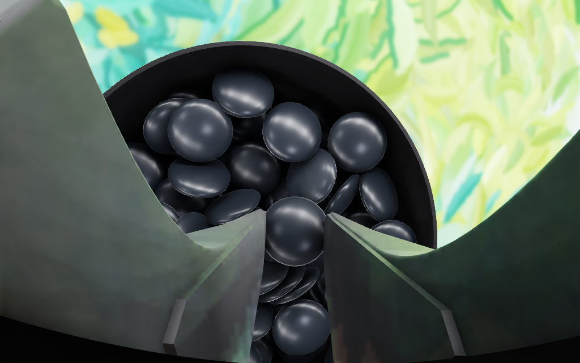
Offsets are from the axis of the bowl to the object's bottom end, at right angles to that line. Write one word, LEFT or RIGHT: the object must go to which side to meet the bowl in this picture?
LEFT

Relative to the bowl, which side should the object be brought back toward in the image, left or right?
Left

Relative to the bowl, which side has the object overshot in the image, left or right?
Right

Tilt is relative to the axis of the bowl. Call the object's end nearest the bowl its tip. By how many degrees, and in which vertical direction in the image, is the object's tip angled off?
6° down

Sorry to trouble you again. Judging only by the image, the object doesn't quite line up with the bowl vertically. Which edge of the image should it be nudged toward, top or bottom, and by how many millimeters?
Bottom, 3.7 mm

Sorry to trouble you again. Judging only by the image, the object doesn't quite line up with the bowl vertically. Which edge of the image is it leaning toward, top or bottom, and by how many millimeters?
Top, 3.7 mm

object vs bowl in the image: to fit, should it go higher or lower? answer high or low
low

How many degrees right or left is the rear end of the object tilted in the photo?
9° left.
